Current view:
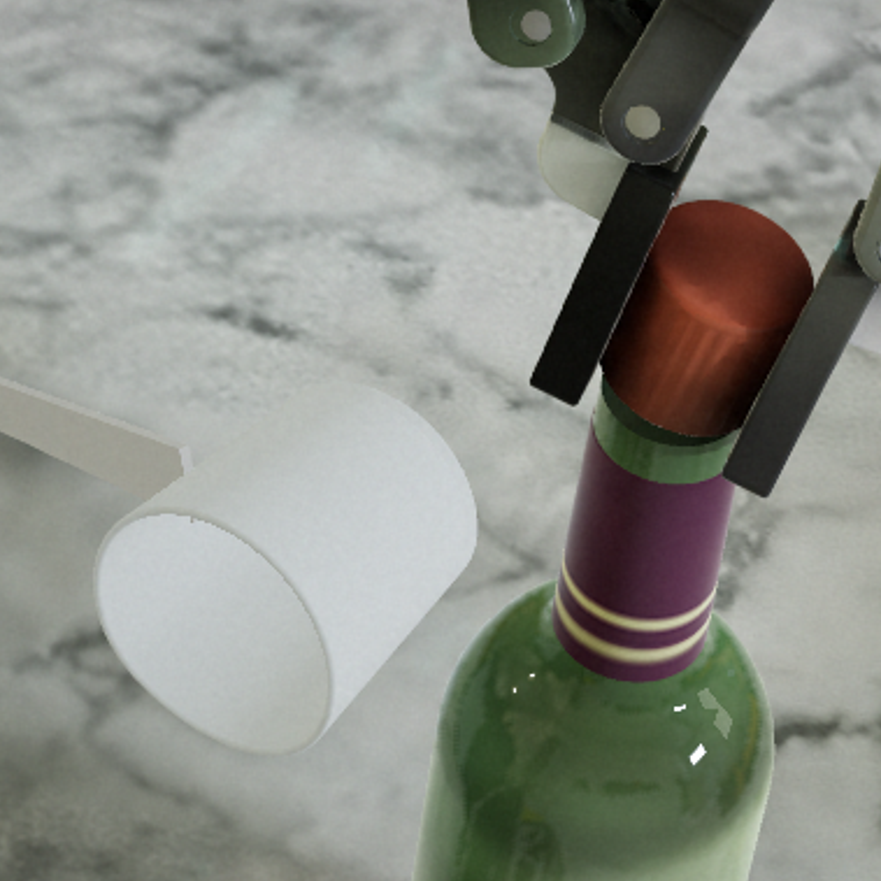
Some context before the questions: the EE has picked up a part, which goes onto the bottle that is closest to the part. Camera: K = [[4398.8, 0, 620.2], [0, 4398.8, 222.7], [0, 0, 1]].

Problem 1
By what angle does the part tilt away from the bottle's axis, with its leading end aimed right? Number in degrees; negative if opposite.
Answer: -10
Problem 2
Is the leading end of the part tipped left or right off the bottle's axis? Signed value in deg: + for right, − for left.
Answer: -10
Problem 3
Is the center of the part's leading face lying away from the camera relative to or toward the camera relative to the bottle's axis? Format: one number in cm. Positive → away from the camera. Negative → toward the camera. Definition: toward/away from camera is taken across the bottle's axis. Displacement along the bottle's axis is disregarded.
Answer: -0.17
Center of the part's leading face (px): (681, 368)
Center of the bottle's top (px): (675, 390)
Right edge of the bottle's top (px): (750, 405)
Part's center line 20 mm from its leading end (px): (727, 271)
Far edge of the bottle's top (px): (686, 336)
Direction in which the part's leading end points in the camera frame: [-0.30, 0.66, 0.69]
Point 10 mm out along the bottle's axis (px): (685, 339)
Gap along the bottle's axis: 0.61 cm
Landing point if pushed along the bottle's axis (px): (675, 399)
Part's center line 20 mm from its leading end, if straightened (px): (701, 264)
